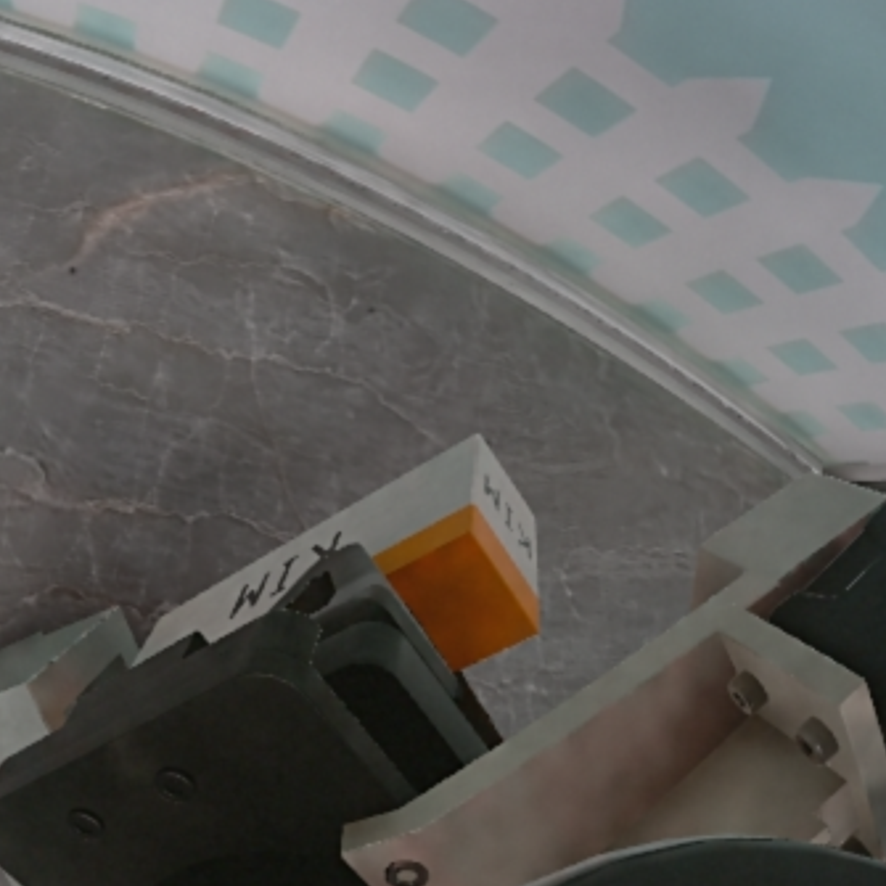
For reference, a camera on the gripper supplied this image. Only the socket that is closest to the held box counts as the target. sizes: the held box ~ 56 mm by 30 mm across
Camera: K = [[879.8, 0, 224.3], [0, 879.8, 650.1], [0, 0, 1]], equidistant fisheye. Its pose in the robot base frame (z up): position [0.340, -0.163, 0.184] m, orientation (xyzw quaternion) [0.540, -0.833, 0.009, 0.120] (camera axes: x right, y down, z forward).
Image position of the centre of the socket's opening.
x=118, y=730
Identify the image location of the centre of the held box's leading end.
x=160, y=703
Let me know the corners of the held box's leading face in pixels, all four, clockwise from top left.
x=159, y=617, x=217, y=681, x=163, y=799, x=93, y=729
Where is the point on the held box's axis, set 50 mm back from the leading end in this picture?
x=286, y=639
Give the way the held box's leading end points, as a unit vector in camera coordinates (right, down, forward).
[-0.73, 0.39, 0.56]
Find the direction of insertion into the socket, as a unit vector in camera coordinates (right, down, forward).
[-0.91, 0.34, 0.23]
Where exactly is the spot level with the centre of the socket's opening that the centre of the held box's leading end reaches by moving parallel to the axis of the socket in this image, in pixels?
x=127, y=715
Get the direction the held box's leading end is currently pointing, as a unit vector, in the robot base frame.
[-0.17, 0.74, -0.65]
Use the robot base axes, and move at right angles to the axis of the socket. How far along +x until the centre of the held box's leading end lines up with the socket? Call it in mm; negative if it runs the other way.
-0.6
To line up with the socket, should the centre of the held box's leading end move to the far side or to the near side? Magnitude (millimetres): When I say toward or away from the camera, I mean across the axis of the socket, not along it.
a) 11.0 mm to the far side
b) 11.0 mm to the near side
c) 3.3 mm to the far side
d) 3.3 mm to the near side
b
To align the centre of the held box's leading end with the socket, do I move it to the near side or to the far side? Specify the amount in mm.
Near side, 11.0 mm
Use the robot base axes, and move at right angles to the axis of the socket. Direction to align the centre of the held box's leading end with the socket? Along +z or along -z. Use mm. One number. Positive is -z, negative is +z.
-10.6
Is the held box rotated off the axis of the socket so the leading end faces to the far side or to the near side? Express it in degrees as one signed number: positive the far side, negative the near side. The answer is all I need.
21.3
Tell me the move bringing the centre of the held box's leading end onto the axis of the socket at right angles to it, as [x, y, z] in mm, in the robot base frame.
[-0.6, 4.3, 10.6]
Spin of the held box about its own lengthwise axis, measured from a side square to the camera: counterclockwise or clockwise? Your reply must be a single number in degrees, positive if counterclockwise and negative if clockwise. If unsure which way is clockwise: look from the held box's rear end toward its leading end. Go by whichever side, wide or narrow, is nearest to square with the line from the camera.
24.3
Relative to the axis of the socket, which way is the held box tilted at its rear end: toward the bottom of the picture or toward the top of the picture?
Up
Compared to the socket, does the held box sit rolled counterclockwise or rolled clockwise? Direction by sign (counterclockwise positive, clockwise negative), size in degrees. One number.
14.8
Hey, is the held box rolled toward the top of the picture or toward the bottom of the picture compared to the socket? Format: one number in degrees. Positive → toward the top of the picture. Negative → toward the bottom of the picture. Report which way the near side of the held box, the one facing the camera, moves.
-14.8
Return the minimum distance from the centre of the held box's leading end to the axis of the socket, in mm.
11.5 mm
